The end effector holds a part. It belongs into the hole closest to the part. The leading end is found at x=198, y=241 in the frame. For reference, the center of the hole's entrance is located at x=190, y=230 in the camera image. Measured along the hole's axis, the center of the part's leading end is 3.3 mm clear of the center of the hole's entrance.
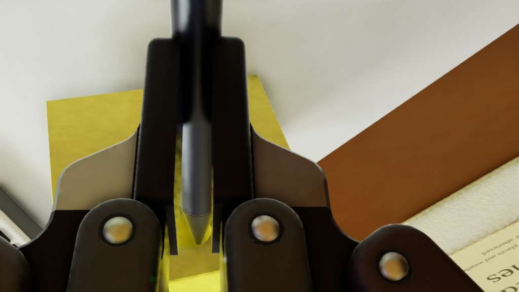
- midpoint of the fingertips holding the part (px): x=197, y=68
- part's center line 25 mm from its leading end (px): x=198, y=187
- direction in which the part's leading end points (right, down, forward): [-0.07, 0.68, 0.73]
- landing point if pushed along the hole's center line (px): x=198, y=247
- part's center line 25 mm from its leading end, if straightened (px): x=199, y=187
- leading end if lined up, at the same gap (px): x=190, y=223

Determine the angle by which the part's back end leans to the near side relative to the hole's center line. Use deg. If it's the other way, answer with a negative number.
1

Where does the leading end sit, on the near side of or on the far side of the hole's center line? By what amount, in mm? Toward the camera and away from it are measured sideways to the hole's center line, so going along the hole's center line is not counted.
near side, 6.1 mm

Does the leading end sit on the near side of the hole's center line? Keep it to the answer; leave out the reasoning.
yes

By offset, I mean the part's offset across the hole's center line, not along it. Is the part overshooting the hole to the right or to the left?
right

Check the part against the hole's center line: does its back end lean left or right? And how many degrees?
left, 1°
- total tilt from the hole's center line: 1°
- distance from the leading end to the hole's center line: 6.6 mm
